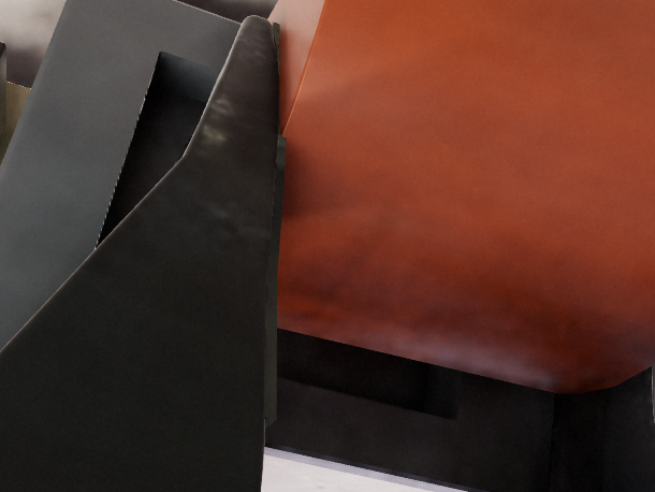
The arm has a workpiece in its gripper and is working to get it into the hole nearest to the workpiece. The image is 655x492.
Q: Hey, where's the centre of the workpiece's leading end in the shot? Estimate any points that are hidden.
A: (412, 213)
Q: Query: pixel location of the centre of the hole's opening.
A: (306, 233)
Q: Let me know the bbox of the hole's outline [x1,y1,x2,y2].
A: [68, 50, 490, 421]
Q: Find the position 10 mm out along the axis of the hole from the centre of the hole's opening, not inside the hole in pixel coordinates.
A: (327, 215)
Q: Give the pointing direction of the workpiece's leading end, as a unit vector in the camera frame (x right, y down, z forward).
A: [-0.36, 0.30, 0.89]
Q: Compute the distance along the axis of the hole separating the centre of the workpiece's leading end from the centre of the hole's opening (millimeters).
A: 10.0 mm
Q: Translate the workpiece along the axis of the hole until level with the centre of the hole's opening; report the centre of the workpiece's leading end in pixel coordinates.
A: (385, 230)
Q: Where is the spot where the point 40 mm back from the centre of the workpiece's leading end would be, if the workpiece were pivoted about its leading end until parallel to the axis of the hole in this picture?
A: (574, 105)
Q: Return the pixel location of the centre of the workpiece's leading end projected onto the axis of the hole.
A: (327, 215)
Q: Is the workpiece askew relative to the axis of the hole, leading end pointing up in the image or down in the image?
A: up
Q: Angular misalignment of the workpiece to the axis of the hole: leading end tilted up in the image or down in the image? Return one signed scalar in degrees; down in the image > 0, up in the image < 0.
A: -2
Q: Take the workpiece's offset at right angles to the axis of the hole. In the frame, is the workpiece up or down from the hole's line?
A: It's up from the line in the frame.
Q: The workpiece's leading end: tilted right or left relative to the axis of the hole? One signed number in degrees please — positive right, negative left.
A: -1
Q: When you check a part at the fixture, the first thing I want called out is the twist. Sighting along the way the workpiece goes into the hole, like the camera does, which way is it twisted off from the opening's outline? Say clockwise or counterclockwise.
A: counterclockwise
